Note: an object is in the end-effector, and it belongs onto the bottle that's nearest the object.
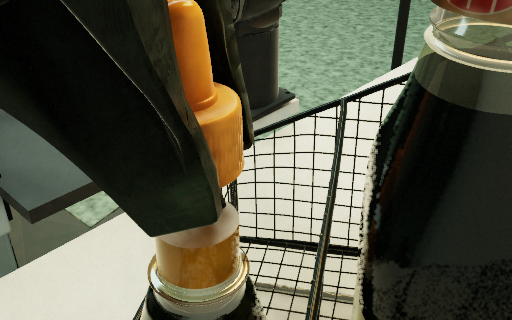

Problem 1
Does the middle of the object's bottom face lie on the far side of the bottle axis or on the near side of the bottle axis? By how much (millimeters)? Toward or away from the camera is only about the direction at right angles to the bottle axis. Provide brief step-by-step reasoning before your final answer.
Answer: Bottom at (187, 164), bottle at (196, 220)
Gap along the axis ≈ 18.7 mm
Pushed straight on, it lands at (191, 217)
Its miss has a component of 2.4 px to the far side
Scale that way ≈ 2.07 px/mm
Offset = 2.4 / 2.07 = 1.2 mm
=> Far side, 1.2 mm
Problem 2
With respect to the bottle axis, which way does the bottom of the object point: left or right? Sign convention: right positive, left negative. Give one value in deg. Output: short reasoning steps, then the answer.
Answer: Bottom at (187, 164)
30 mm back along its center line: (180, 63)
If it were straight, that would be at (180, 63)
The difference has a component of 0.3 px right
At about 4.0 px/mm, that's 0.3 / 4.0 = 0.1 mm
Its top leans asin(0.1 / 30) = 0° that way
=> 0
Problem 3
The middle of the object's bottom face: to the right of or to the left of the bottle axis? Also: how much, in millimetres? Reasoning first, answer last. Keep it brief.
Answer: Bottom at (187, 164), bottle at (196, 220)
Gap along the axis ≈ 18.7 mm
Pushed straight on, it lands at (191, 217)
Its miss has a component of 4.3 px left
Scale that way ≈ 3.4 px/mm
Offset = 4.3 / 3.4 = 1.3 mm
=> Left, 1.3 mm
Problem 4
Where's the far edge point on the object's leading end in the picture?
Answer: (186, 137)
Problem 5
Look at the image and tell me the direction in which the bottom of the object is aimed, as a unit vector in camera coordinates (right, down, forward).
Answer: [0.00, 0.85, 0.52]
